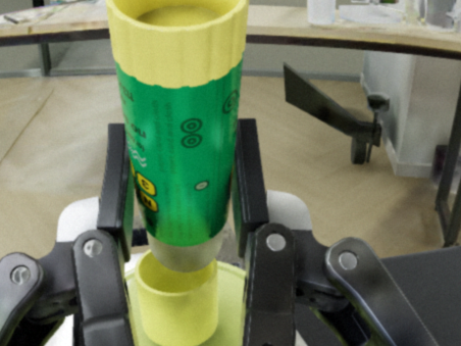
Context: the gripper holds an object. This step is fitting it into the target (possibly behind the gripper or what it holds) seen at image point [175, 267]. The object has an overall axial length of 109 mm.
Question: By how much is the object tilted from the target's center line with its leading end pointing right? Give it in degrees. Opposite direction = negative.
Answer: 0
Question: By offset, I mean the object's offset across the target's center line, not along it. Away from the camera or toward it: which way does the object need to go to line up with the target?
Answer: toward
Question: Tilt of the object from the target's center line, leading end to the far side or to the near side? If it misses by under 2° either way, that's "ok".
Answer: Far side
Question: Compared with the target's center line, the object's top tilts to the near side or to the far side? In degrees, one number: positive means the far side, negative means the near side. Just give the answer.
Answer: -23
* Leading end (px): (185,243)
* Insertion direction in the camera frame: [0.00, 0.80, 0.60]
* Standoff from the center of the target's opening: 6.7 mm
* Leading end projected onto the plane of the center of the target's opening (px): (186,257)
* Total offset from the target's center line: 6.9 mm
